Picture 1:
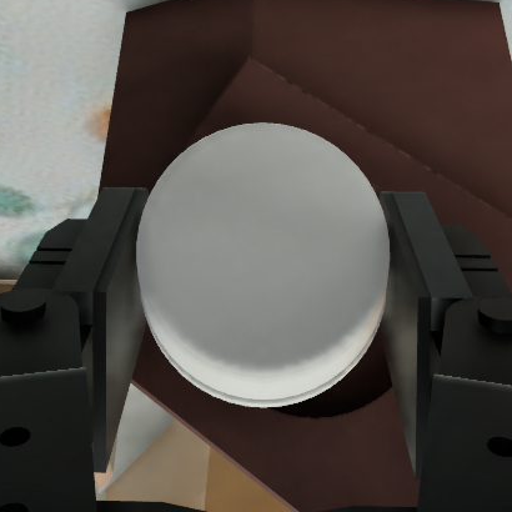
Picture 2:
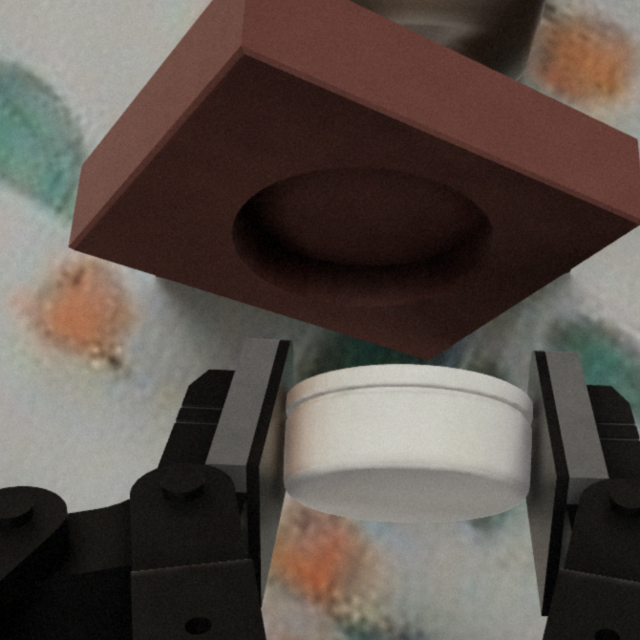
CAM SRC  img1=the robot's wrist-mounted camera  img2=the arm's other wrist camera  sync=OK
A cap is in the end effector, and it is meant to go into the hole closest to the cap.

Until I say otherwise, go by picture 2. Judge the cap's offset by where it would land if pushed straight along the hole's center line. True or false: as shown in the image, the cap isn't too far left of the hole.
True
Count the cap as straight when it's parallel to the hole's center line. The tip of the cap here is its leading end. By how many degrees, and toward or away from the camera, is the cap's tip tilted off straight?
6.6 degrees, toward the camera.
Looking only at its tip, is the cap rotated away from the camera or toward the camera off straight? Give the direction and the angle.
Toward the camera, 6.6°
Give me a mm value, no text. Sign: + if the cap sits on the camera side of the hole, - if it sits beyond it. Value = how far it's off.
3.7
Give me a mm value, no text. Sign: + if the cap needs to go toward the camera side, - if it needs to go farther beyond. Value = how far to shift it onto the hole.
-3.7
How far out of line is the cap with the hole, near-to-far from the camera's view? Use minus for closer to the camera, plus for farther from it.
-3.7 mm
